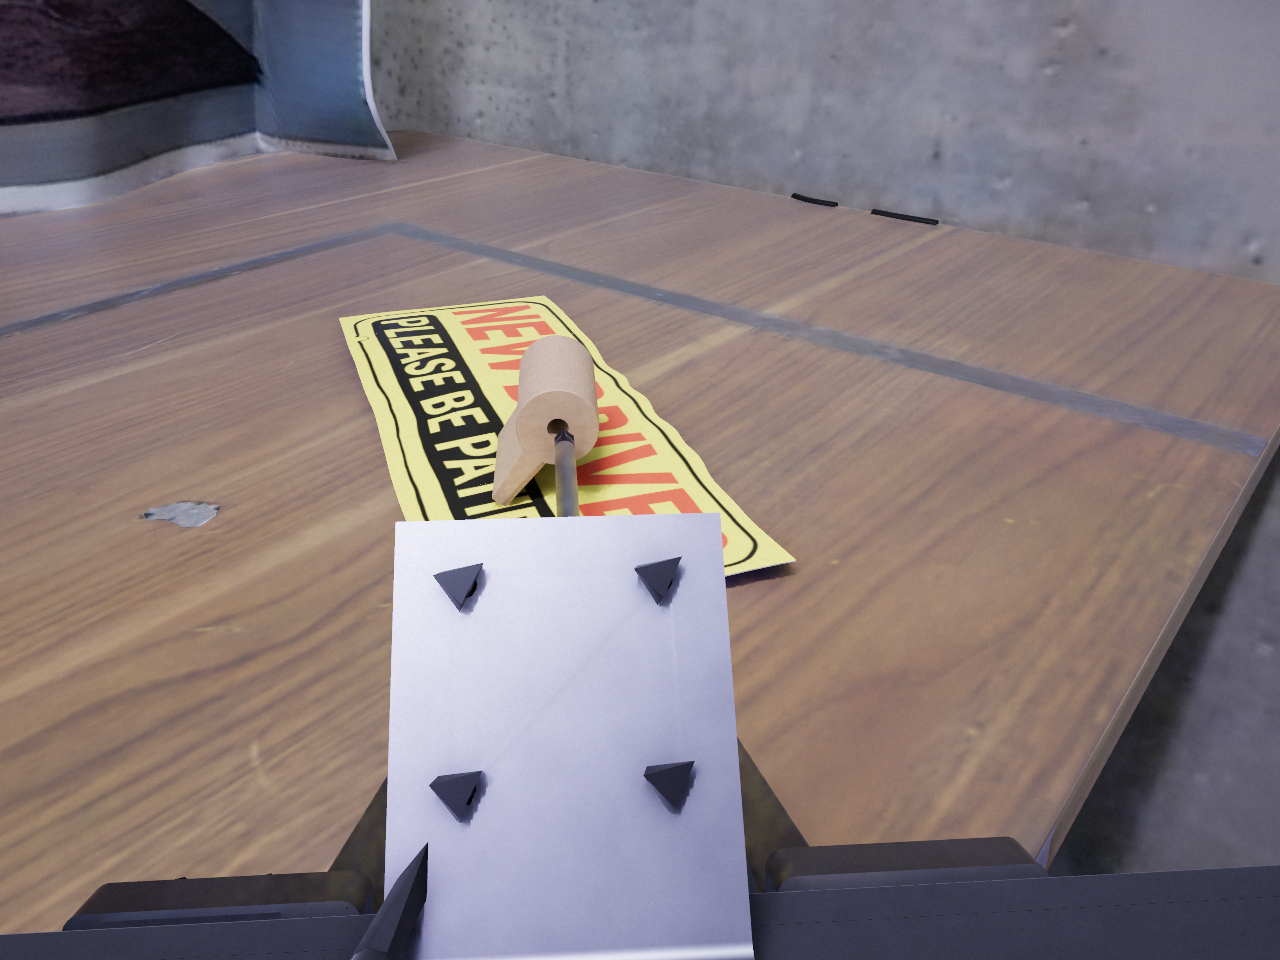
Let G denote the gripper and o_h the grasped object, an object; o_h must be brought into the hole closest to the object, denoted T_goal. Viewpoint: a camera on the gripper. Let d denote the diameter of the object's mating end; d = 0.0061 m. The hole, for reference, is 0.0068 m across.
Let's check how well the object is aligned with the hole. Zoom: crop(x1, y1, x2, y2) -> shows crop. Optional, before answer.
crop(510, 390, 610, 490)
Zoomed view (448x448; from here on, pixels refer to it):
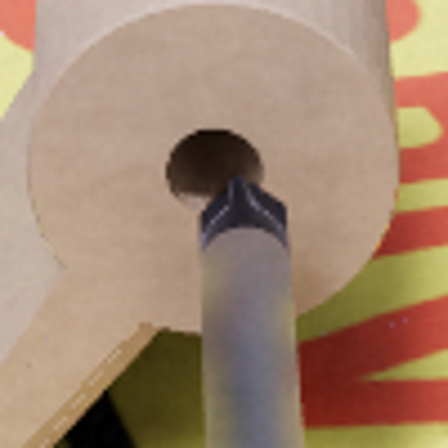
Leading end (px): (241, 186)
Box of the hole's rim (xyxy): [166, 128, 262, 214]
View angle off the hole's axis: 26 deg
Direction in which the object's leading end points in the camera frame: [-0.08, -0.43, 0.90]
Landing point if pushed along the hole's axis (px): (240, 170)
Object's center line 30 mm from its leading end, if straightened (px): (246, 395)
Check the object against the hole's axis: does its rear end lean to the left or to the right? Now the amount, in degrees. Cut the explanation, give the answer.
0 deg
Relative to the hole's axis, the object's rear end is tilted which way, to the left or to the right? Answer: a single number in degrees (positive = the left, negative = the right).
0
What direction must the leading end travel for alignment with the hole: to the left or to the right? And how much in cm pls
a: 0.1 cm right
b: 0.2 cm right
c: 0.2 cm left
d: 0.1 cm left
c
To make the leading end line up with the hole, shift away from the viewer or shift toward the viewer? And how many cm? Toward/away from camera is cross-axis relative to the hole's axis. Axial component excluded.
0.0 cm
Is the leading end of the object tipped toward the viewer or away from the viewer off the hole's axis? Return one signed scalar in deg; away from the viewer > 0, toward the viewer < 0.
+3
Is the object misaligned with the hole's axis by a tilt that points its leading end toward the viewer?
No
